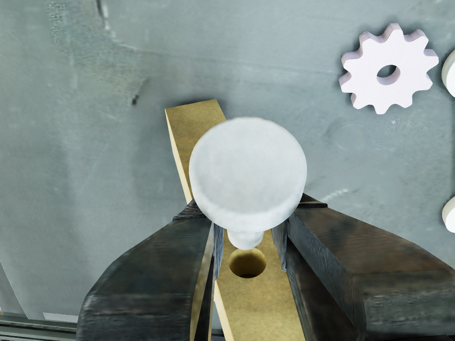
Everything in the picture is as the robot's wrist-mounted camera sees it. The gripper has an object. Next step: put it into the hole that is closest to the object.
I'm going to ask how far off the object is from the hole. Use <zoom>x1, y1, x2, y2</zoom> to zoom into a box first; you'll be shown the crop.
<zoom>100, 70, 320, 290</zoom>
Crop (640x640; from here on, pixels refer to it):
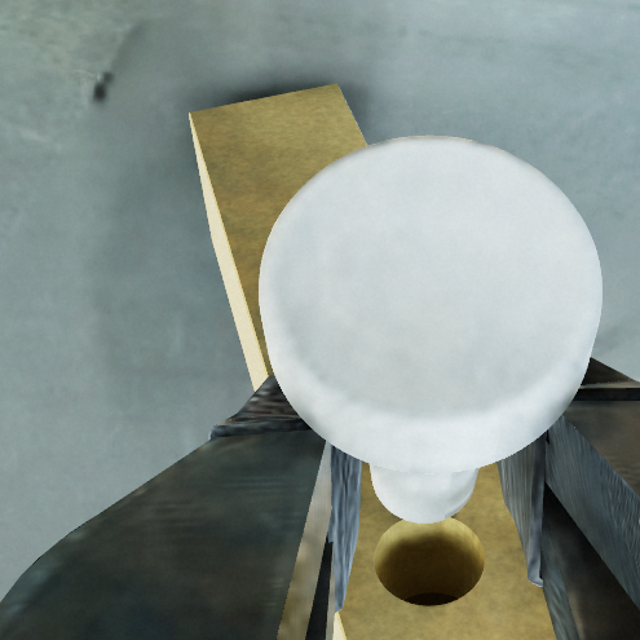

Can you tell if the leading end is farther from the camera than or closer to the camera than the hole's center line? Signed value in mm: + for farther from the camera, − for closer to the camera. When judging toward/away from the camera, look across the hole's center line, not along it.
-0.4

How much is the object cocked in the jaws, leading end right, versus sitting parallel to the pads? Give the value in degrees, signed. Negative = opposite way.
2

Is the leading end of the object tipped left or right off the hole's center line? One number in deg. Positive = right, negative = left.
-1

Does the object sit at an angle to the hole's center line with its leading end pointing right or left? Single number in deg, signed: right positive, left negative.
-1

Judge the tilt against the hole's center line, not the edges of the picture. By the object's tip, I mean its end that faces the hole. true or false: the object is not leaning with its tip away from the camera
false

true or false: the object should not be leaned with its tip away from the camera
true

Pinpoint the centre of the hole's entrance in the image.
(429, 558)

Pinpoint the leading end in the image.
(423, 473)

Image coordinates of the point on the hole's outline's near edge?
(431, 606)

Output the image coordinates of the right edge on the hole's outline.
(484, 556)

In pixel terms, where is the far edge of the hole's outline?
(427, 513)

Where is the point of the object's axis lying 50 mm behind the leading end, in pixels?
(429, 299)

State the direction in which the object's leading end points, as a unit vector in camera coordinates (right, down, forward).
[0.03, 0.47, 0.88]

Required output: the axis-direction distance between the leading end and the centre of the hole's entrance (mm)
19.3 mm

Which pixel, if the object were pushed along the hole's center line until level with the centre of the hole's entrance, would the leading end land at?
(427, 560)

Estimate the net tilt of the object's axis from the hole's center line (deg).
21°
